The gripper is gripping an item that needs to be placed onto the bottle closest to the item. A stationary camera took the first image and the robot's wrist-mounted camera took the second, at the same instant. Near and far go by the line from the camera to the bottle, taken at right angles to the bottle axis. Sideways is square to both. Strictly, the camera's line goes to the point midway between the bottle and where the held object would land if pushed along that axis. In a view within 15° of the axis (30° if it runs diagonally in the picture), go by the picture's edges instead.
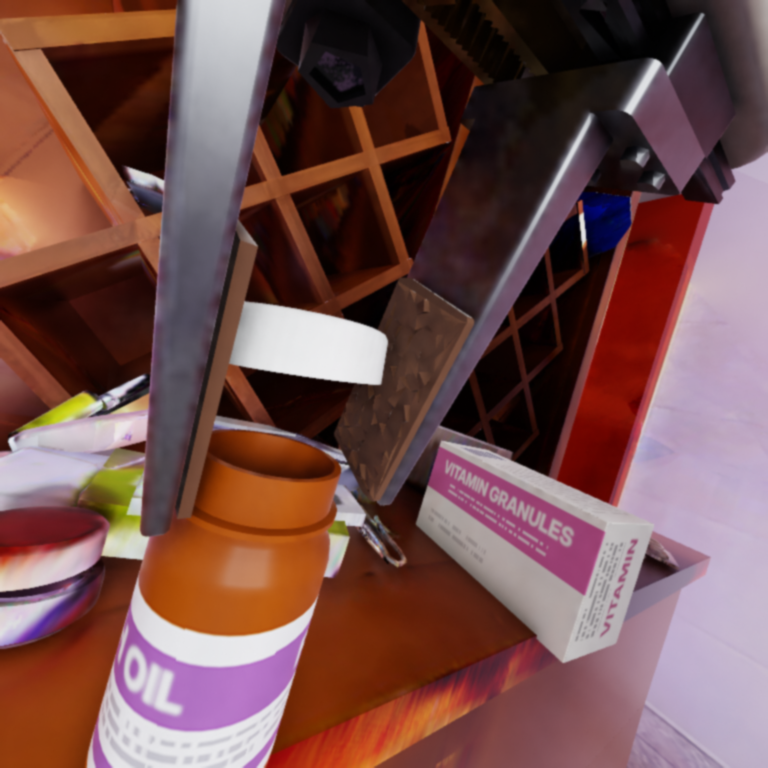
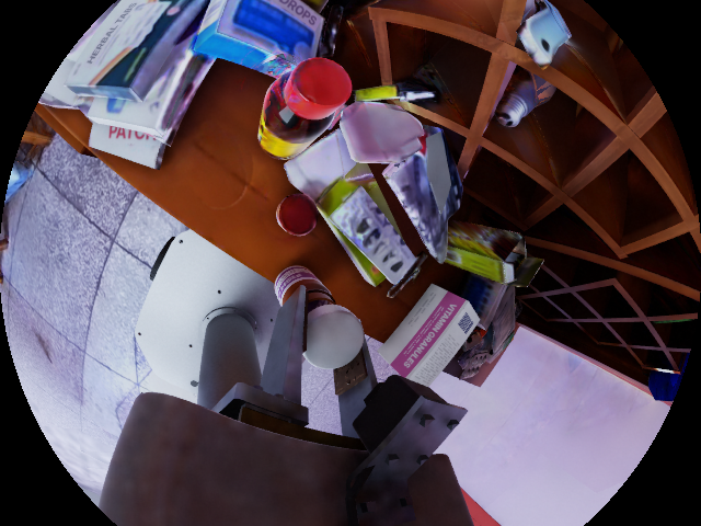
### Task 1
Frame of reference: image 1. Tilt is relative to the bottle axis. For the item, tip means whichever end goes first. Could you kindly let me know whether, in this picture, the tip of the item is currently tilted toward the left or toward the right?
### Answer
The tip is tilted toward the right.
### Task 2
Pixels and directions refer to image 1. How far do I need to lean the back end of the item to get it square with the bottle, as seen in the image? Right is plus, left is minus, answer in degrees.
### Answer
7°
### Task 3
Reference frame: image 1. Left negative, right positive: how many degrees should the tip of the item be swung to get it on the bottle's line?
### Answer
-7°
